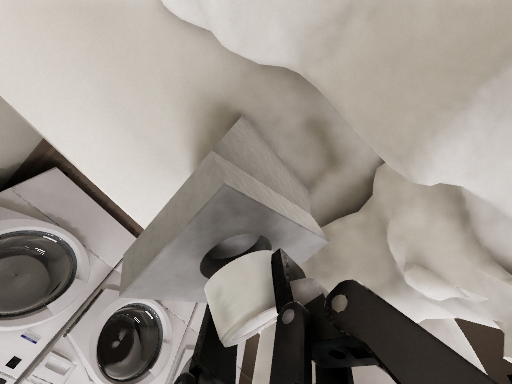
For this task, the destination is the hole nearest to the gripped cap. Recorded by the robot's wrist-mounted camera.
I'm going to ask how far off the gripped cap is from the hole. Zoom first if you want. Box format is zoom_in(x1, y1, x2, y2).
zoom_in(160, 180, 320, 340)
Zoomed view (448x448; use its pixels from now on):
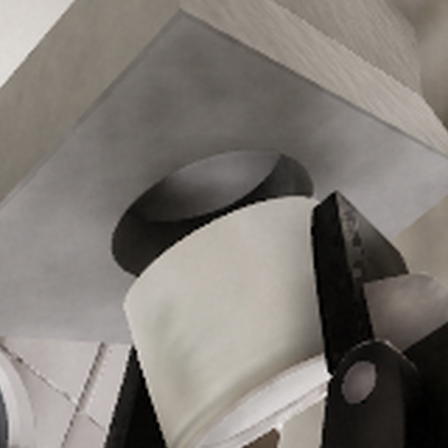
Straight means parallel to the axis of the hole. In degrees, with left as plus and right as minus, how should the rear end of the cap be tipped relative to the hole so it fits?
+4°
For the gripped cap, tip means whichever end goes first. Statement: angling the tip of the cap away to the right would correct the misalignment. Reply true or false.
true
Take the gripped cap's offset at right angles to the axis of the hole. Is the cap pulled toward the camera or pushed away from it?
pulled
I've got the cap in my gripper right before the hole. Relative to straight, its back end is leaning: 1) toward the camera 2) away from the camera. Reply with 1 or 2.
2
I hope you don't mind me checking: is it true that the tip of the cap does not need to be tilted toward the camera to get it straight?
Yes
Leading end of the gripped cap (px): [232, 259]
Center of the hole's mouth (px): [219, 221]
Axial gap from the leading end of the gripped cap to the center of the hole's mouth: 10 mm
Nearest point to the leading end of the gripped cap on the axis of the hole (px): [233, 264]
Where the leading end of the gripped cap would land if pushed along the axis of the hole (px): [218, 216]
